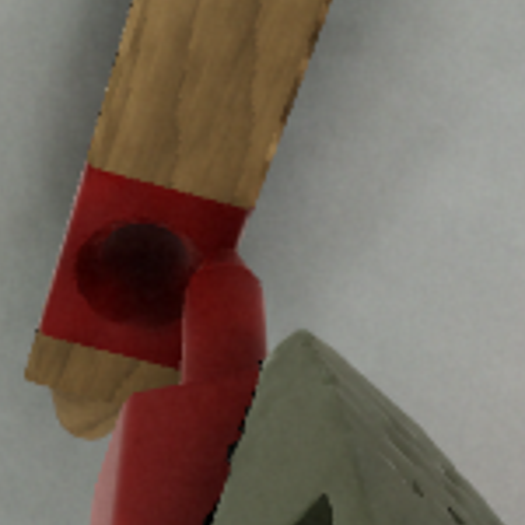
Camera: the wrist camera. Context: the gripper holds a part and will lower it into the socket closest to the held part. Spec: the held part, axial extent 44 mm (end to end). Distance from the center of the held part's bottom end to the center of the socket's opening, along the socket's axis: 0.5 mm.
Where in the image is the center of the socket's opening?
[141, 274]

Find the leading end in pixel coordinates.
[223, 259]

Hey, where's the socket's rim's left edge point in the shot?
[80, 268]

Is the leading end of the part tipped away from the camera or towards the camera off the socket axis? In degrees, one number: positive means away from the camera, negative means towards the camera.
0

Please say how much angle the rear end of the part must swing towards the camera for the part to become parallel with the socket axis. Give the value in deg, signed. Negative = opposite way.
0

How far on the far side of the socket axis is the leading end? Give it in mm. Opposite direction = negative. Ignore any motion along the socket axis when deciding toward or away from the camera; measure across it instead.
-3

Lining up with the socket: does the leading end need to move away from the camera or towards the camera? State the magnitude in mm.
3 mm away

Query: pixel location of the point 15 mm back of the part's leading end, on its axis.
[225, 384]

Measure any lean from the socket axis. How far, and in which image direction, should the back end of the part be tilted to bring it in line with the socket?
2° to the left

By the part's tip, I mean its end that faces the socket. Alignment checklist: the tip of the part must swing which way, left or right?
right

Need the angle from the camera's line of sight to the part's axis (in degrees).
38

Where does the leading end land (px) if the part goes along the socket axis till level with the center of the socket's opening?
[223, 256]
